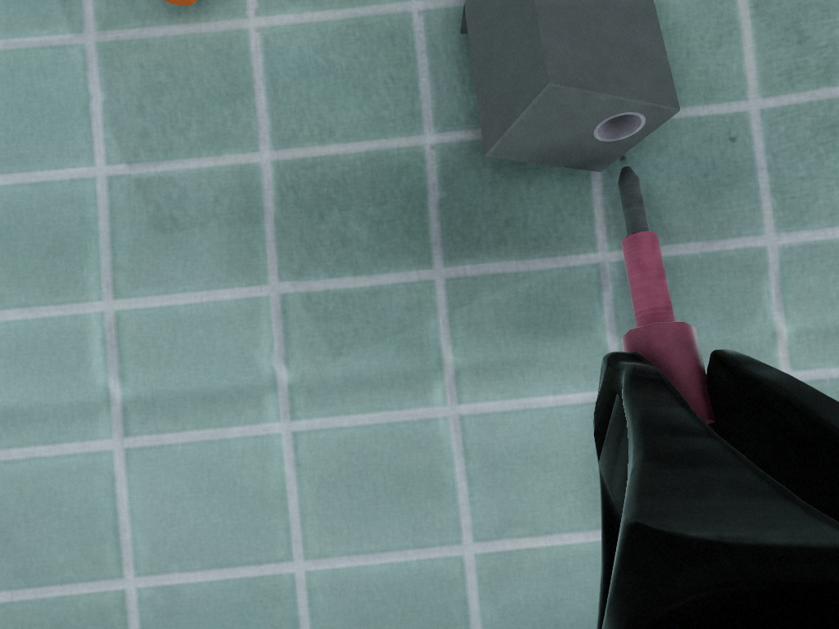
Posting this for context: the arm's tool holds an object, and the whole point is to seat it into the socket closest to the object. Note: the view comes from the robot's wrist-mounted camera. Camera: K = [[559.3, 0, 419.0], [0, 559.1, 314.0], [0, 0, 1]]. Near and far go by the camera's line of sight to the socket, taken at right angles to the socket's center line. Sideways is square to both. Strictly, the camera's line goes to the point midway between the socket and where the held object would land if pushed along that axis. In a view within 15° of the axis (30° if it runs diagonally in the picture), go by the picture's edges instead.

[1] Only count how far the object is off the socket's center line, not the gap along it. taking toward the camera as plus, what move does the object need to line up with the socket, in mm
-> +10 mm

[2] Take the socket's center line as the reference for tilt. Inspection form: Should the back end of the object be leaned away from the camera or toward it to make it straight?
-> The back end should be leaned 6° away from the camera.

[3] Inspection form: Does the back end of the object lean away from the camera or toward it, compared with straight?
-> The back end leans 6° toward the camera.
